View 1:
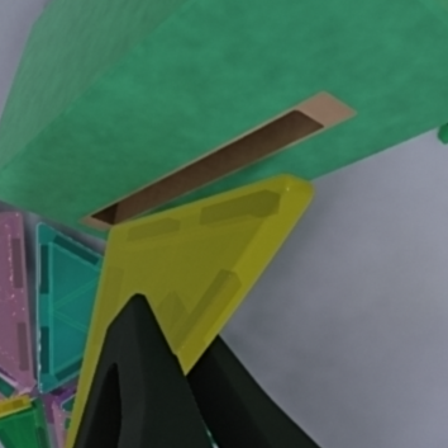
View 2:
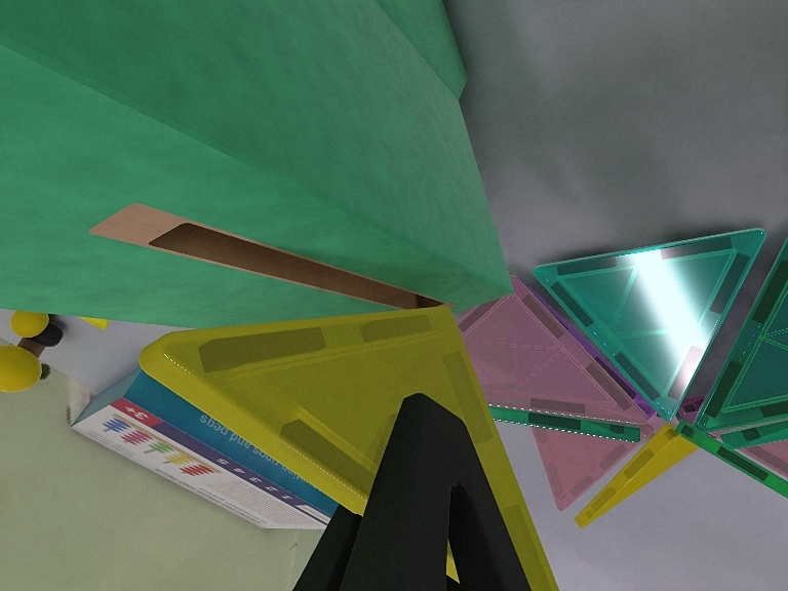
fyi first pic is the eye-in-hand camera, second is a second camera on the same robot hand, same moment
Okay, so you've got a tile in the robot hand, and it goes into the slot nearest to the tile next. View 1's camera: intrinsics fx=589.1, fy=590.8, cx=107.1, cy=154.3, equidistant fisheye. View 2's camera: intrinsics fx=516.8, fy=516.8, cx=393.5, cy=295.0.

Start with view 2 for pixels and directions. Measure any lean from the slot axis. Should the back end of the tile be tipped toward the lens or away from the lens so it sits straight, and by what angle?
Toward the lens, 4°
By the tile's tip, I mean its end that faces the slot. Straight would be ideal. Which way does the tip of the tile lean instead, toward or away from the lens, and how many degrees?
Toward the lens, 4°
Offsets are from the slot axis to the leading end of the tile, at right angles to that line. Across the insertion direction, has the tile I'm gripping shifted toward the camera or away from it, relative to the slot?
It has shifted toward the camera.
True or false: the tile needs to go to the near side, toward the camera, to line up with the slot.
False
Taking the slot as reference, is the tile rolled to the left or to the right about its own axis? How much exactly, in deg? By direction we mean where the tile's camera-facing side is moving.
5° left
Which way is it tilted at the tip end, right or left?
left
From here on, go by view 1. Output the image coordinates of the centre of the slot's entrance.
(183, 181)
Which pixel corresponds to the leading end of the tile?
(188, 209)
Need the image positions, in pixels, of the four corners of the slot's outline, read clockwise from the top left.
(89, 216), (296, 108), (325, 126), (113, 225)
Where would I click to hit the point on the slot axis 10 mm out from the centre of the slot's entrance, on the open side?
(176, 225)
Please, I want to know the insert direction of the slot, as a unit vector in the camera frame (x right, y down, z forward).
[0.19, -0.87, 0.45]
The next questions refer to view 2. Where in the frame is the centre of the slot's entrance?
(344, 283)
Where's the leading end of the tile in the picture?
(343, 319)
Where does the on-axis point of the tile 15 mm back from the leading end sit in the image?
(373, 404)
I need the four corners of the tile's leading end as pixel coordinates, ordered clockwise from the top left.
(135, 347), (162, 330), (449, 304), (429, 313)
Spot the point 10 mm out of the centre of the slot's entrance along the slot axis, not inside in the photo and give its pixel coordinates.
(355, 337)
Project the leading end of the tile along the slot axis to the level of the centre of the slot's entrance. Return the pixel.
(336, 280)
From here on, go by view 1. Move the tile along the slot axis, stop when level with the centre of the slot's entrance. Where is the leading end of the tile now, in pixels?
(192, 178)
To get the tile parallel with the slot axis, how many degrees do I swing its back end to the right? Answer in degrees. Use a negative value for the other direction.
+1
